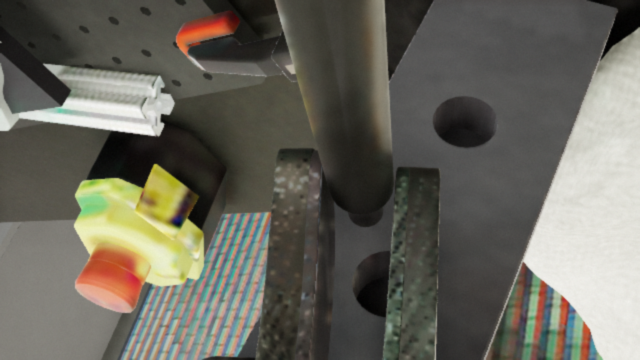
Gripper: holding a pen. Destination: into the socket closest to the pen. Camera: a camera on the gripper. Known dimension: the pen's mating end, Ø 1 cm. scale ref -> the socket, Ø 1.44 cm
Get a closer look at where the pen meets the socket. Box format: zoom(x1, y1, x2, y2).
zoom(240, 20, 580, 360)
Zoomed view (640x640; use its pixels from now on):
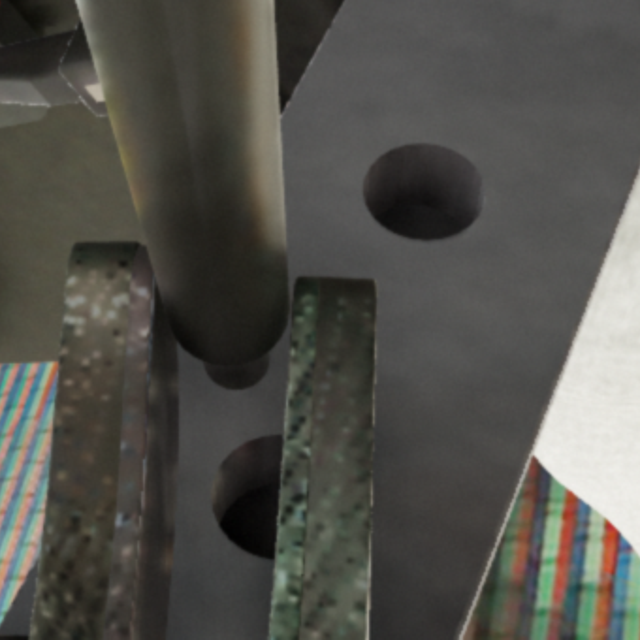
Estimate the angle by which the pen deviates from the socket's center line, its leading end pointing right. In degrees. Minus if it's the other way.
1.5
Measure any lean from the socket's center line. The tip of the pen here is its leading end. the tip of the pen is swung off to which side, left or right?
right
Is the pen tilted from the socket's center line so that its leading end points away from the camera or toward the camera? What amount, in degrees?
away, 10.5 degrees
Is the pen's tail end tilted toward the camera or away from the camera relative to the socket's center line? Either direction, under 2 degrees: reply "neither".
toward
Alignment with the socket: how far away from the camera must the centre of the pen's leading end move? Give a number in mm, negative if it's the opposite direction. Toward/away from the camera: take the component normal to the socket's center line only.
-2.0
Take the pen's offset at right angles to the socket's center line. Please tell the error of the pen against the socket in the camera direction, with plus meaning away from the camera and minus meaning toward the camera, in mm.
+2.0 mm
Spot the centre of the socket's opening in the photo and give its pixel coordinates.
x=279, y=495
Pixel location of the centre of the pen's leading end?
x=236, y=358
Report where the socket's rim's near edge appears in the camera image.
x=282, y=560
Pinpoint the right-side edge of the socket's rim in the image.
x=348, y=493
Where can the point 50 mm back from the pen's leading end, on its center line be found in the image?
x=189, y=75
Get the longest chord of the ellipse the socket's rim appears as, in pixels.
138 px
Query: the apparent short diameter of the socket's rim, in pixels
125 px
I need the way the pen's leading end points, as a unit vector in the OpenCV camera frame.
[0.11, 0.36, 0.93]
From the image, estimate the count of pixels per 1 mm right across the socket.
9.5
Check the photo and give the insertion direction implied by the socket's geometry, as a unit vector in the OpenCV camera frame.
[0.08, 0.53, 0.85]
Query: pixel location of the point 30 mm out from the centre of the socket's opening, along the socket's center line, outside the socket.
x=277, y=355
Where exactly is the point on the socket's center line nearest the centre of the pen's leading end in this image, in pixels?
x=277, y=376
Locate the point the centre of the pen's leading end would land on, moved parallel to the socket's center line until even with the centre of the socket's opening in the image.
x=244, y=479
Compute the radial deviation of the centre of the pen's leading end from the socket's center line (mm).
4.2 mm
